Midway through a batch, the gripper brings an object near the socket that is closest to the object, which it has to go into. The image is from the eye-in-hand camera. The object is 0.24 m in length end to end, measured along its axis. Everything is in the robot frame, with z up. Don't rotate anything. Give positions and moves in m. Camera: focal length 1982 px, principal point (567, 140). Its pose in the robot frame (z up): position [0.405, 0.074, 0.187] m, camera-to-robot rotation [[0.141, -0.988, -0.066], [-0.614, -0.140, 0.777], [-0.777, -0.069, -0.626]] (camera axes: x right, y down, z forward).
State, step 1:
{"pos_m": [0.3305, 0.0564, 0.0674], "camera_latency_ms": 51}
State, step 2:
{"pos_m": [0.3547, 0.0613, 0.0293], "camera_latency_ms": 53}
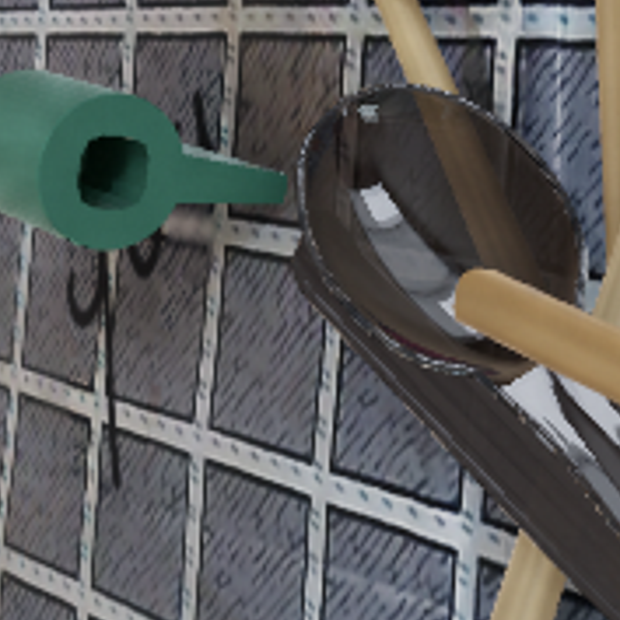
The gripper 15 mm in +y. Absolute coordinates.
[0.3547, 0.0763, 0.0293]
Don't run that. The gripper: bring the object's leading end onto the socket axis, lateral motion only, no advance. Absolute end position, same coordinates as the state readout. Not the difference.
[0.3536, 0.0613, 0.0268]
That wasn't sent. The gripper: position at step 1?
[0.3305, 0.0564, 0.0674]
